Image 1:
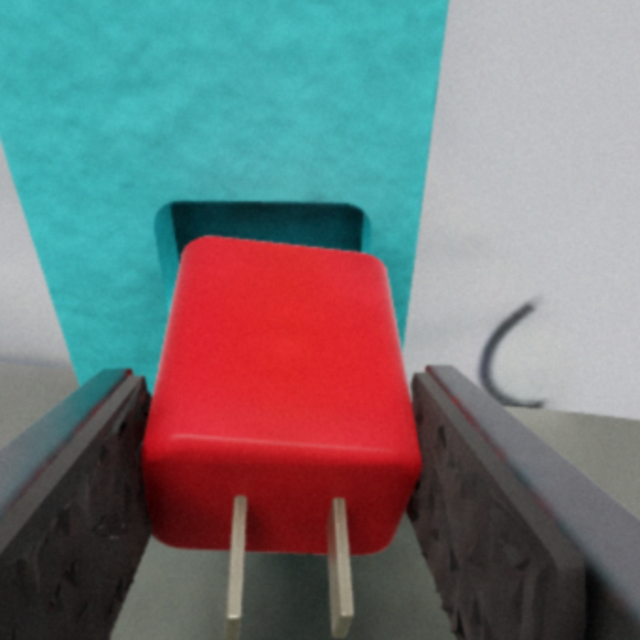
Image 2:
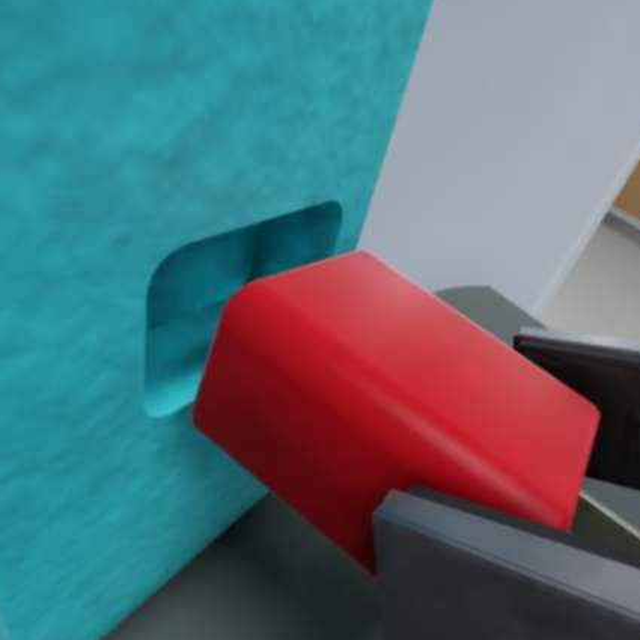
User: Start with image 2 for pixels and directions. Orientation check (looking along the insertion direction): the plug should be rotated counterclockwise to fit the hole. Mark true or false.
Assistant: True

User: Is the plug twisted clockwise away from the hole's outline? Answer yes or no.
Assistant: Yes

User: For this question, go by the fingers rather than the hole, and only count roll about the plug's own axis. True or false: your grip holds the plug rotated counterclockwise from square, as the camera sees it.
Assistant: False

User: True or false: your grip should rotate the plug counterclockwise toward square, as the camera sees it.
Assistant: True

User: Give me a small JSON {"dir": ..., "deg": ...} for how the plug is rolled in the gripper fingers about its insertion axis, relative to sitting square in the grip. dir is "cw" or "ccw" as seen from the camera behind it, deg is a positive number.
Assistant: {"dir": "cw", "deg": 7}

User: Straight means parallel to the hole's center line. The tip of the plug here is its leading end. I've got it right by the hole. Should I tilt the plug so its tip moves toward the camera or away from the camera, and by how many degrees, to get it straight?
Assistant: Tip away from the camera, 3°

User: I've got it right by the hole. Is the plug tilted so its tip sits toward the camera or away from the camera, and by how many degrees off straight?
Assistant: Tip toward the camera, 3°

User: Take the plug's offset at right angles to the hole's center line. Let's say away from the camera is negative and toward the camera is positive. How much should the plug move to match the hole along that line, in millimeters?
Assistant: +4.4 mm

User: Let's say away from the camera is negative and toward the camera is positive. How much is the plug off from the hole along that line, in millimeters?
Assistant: -4.4 mm

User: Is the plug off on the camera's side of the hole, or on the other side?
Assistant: the other side

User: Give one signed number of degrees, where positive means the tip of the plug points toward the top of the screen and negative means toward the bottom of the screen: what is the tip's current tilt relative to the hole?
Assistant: 2

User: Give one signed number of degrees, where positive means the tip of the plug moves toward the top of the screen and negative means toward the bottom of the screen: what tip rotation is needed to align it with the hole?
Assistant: -2
